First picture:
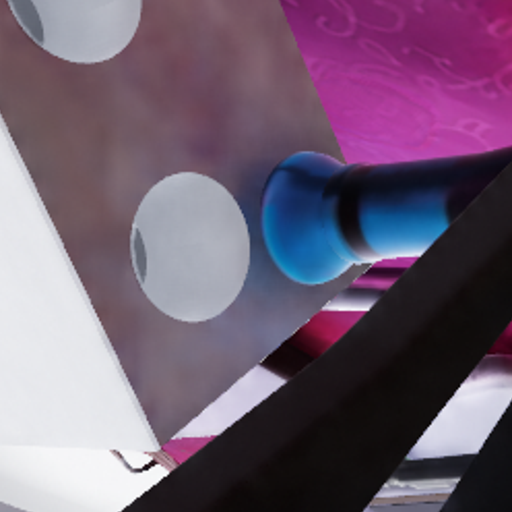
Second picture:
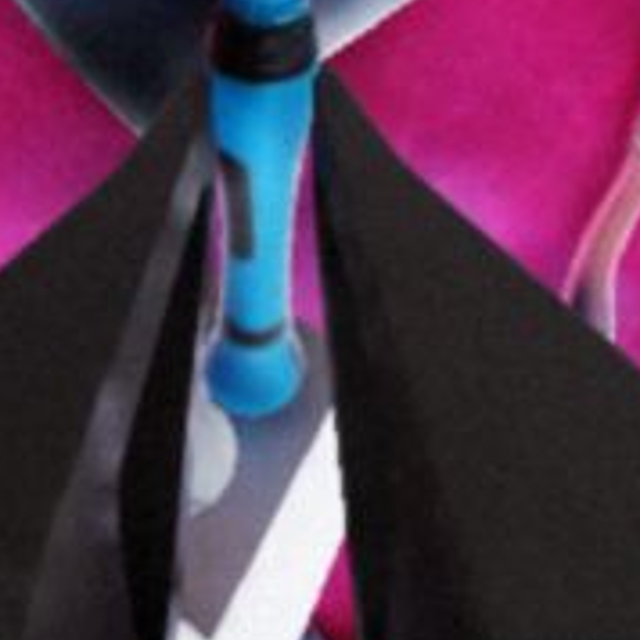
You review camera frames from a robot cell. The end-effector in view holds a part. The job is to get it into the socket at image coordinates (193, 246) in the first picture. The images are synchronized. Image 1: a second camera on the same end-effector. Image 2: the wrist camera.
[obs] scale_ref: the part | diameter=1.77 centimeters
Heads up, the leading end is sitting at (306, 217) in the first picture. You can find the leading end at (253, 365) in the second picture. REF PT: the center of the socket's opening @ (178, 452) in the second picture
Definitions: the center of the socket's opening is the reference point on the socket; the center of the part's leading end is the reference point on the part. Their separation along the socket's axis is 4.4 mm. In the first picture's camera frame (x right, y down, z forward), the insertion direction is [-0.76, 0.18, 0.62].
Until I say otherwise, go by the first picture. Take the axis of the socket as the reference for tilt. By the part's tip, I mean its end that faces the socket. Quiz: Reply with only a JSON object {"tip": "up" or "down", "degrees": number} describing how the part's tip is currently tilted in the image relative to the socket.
{"tip": "up", "degrees": 2.9}

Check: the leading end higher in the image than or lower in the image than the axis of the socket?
Higher

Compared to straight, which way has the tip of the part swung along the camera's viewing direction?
Away from the camera

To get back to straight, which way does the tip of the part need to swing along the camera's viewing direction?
Toward the camera

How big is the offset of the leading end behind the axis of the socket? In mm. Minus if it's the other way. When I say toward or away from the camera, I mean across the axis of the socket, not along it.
16

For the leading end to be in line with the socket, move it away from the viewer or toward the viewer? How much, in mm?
Toward, 16 mm
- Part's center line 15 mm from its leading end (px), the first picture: (389, 210)
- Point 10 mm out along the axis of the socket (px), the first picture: (246, 237)
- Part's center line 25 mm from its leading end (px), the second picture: (256, 251)
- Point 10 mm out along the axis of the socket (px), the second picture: (177, 402)
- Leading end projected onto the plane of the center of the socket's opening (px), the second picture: (252, 386)
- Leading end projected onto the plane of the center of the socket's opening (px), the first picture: (284, 221)

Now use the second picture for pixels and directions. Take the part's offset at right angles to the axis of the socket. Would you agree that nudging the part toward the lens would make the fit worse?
No
